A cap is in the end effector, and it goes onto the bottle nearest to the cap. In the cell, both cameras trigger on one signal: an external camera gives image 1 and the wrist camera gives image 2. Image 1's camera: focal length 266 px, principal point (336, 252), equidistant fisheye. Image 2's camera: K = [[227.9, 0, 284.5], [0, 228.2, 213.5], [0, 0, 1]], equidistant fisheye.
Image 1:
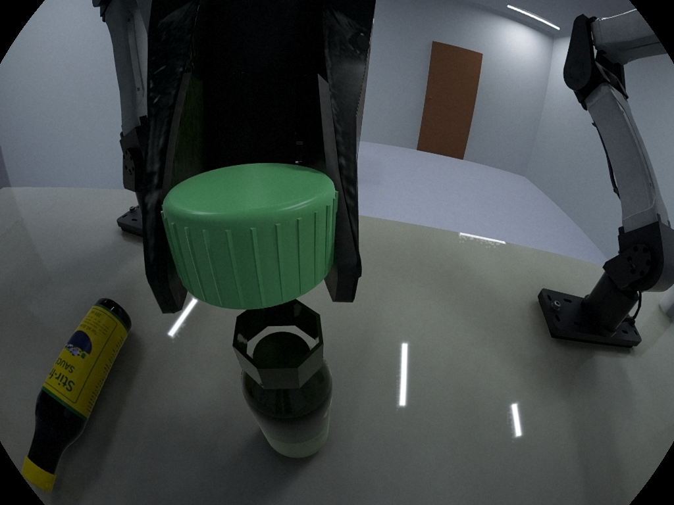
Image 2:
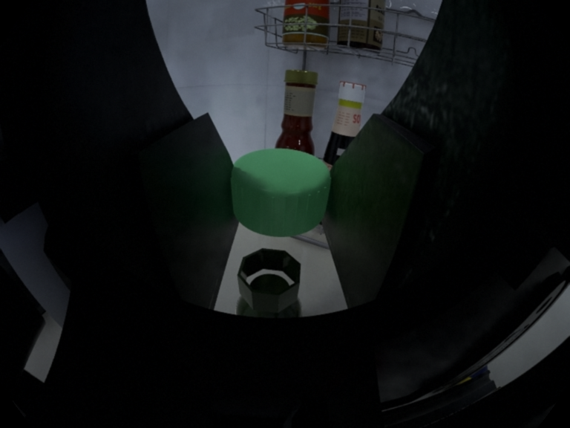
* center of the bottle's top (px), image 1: (277, 330)
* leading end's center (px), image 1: (255, 255)
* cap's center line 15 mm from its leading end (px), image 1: (248, 194)
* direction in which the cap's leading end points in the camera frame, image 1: [-0.05, 0.85, 0.53]
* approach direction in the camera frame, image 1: [-0.07, 0.81, 0.59]
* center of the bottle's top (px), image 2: (270, 269)
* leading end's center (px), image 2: (278, 206)
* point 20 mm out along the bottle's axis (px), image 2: (270, 237)
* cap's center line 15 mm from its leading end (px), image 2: (280, 172)
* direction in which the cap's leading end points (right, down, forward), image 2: [-0.06, 0.79, 0.61]
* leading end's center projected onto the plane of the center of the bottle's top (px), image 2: (276, 264)
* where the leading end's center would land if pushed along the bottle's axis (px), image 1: (269, 339)

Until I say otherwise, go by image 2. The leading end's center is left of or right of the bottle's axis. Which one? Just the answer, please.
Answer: right

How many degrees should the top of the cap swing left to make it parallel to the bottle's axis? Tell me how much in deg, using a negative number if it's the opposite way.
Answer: 0

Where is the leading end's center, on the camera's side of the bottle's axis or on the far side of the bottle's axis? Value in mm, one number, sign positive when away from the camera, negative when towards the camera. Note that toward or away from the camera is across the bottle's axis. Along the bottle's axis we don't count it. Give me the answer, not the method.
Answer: 3.5

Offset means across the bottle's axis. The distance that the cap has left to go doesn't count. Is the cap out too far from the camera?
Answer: Yes

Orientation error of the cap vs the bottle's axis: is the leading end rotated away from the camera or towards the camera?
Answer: away

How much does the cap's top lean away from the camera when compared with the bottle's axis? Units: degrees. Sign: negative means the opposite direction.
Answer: -4
